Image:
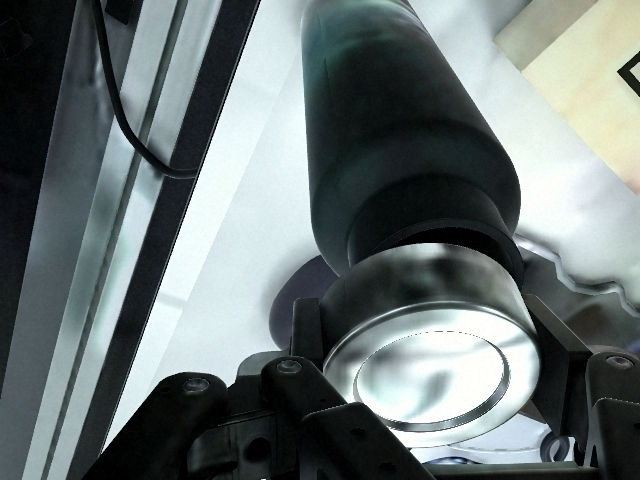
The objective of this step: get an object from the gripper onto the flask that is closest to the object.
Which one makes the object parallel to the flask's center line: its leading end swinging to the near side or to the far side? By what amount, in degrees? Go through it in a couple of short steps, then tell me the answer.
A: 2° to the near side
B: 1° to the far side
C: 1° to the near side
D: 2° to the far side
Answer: If it were straight, the object would be seen about 45° from end-on
It's seen about 47° from end-on
Its tail end leans 47 - 45 = 2° to the far side, so its leading end points to the near side
Final answer: D
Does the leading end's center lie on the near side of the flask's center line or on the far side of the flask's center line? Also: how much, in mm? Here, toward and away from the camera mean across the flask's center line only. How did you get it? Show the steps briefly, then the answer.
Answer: Leading end at (417, 321), flask at (438, 289)
Gap along the axis ≈ 8.3 mm
Pushed straight on, it lands at (412, 301)
Its miss has a component of 5.2 px to the far side
Scale that way ≈ 2.58 px/mm
Offset = 5.2 / 2.58 = 2.0 mm
Final answer: Far side, 2.0 mm
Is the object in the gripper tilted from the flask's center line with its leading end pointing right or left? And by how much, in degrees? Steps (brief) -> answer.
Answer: Leading end at (417, 321)
20 mm back along its center line: (429, 379)
If it were straight, that would be at (431, 377)
The difference has a component of 1.8 px left
At about 4.03 px/mm, that's 1.8 / 4.03 = 0.4 mm
Its tail end leans asin(0.4 / 20) = 1° that way, so its leading end points right
Final answer: Right, 1°
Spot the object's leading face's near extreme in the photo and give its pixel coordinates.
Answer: (393, 246)
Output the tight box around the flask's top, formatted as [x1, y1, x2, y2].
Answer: [354, 218, 525, 349]
